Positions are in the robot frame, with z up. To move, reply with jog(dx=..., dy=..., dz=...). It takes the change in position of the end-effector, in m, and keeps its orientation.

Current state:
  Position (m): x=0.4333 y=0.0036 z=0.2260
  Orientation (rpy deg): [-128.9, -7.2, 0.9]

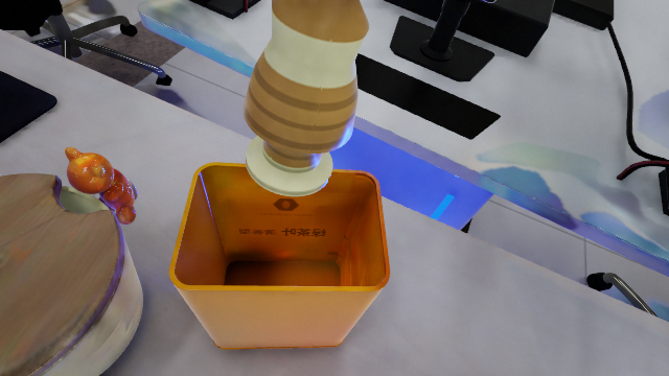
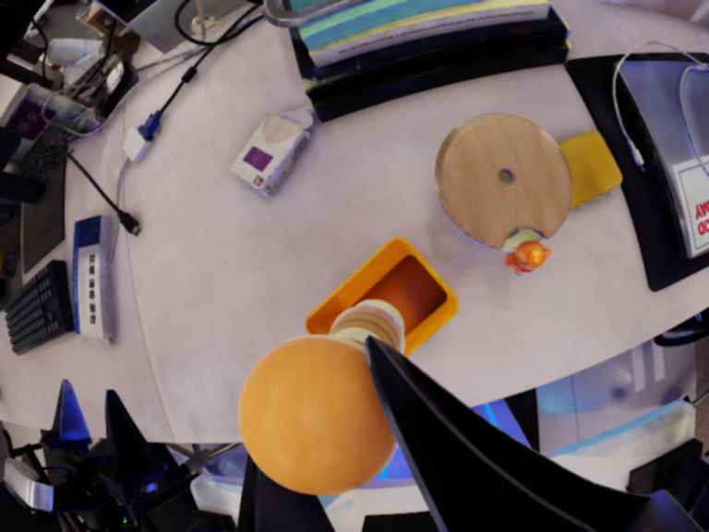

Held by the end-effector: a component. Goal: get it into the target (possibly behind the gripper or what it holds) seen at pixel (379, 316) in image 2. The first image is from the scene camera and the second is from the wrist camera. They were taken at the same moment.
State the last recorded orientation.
[-128.9, -7.2, 0.9]
